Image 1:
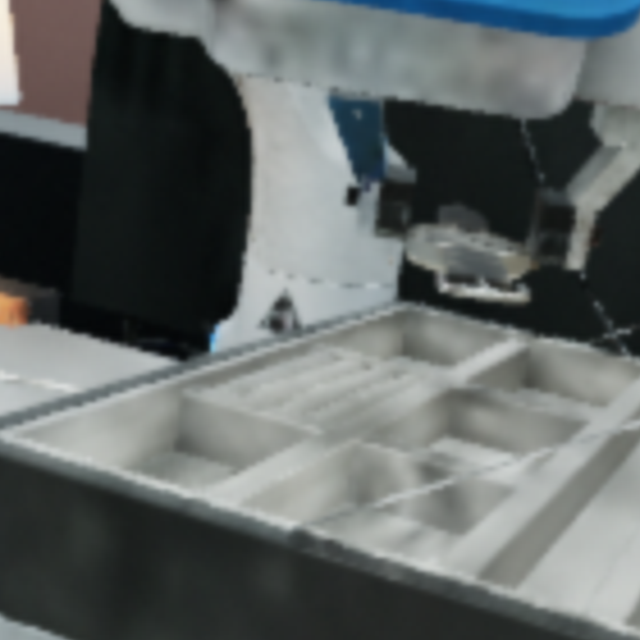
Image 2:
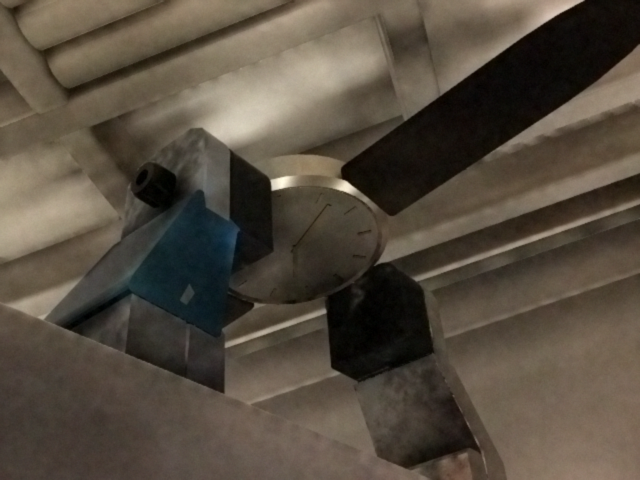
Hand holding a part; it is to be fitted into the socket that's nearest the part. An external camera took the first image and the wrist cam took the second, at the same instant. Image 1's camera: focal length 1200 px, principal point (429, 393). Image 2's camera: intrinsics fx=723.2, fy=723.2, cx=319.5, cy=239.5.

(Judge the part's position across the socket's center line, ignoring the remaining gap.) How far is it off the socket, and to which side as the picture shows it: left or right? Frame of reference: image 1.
14.4 mm to the left
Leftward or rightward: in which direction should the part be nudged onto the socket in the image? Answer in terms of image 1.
Rightward
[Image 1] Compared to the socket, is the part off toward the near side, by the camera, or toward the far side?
Toward the far side, 8.1 mm.
